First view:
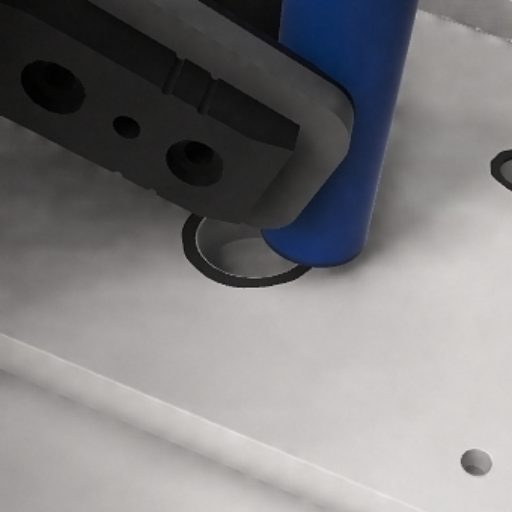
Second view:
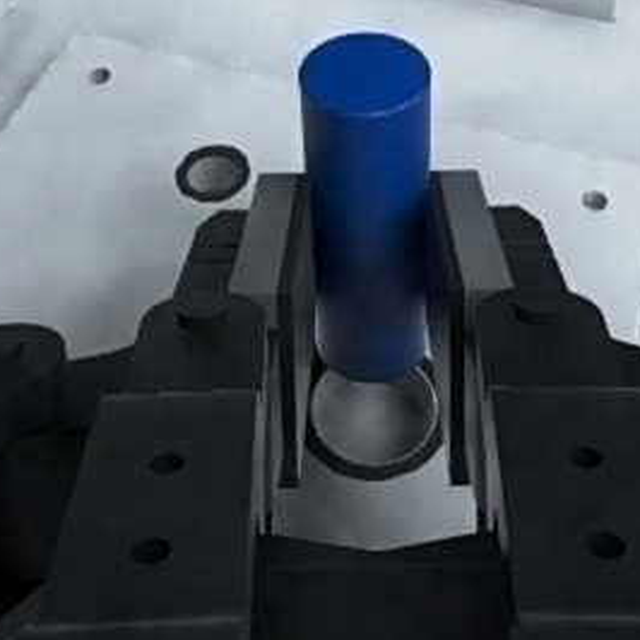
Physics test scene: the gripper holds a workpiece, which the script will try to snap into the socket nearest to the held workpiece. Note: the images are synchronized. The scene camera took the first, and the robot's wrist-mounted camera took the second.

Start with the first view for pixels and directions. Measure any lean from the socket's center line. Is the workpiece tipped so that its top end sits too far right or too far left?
right
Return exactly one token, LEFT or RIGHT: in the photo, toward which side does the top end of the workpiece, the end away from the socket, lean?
RIGHT
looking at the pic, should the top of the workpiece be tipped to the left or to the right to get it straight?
left
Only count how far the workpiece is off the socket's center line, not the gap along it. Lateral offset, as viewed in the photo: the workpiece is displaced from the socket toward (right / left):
Right
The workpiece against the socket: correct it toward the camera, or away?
away
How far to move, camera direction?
2 mm away from the camera.
